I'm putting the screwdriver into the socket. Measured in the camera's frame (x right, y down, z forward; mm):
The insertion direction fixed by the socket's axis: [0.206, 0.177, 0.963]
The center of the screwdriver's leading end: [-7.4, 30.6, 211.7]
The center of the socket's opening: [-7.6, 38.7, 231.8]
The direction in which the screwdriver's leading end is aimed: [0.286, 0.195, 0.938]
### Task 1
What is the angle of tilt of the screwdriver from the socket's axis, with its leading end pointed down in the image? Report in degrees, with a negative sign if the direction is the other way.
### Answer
+1
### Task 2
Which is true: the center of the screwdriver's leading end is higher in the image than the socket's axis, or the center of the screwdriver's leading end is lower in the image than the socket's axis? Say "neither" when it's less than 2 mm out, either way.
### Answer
higher
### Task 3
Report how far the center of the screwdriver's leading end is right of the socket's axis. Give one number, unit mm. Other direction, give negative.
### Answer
+5
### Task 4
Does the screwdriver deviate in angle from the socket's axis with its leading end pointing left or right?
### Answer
right
